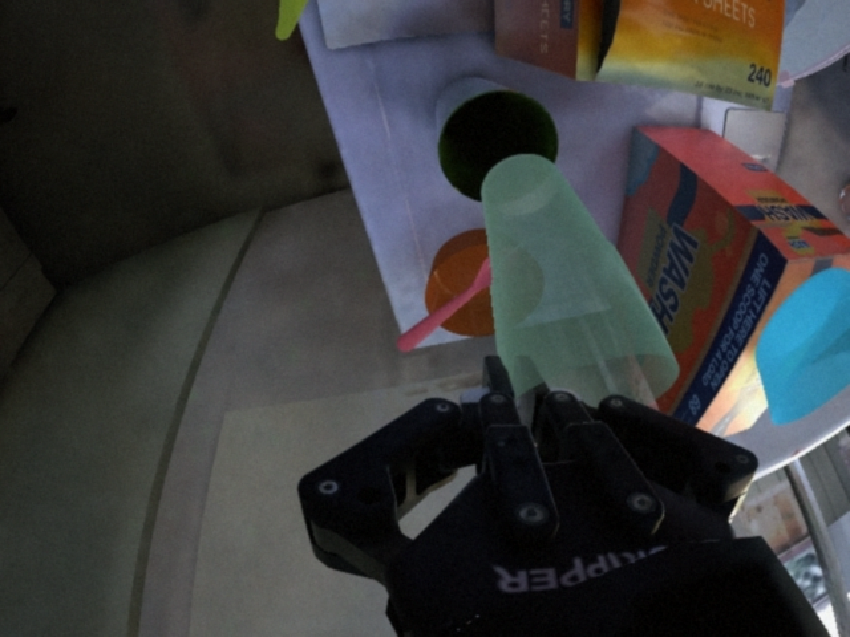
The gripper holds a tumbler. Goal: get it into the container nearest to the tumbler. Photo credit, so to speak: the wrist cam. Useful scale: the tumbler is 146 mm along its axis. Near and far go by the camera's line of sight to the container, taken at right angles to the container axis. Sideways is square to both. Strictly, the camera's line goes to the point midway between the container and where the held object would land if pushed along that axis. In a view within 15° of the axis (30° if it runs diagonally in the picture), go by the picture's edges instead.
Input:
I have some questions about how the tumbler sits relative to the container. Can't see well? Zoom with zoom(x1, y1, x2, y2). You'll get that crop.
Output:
zoom(400, 0, 850, 450)
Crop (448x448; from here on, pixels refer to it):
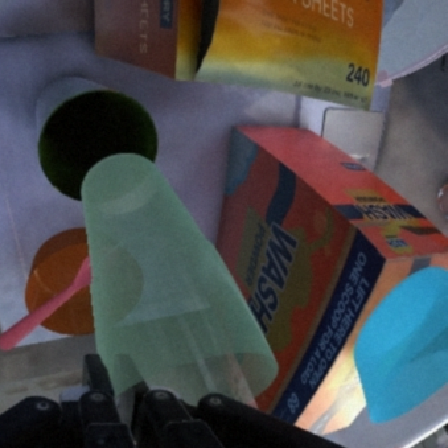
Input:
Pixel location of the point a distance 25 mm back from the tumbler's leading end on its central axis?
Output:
(130, 211)
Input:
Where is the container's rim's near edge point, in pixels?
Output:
(66, 101)
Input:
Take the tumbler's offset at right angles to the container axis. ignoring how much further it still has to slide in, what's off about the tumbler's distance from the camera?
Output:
it's too far
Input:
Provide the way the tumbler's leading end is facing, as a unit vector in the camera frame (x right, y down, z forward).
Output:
[-0.06, -0.81, 0.58]
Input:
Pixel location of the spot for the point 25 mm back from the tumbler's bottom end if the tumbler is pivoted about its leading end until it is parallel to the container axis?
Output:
(132, 204)
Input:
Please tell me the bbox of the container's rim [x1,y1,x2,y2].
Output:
[40, 91, 156, 200]
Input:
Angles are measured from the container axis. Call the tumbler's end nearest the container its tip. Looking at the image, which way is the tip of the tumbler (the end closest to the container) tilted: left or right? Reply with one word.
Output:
right
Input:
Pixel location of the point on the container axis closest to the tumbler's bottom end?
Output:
(103, 153)
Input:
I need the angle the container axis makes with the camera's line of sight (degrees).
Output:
24
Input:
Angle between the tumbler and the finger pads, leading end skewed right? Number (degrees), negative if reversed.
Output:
-5
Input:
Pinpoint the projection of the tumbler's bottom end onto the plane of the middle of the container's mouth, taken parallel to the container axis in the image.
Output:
(117, 181)
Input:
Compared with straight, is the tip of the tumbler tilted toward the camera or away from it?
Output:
The tip is tilted 8° toward the camera.
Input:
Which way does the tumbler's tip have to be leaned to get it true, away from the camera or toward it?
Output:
Away
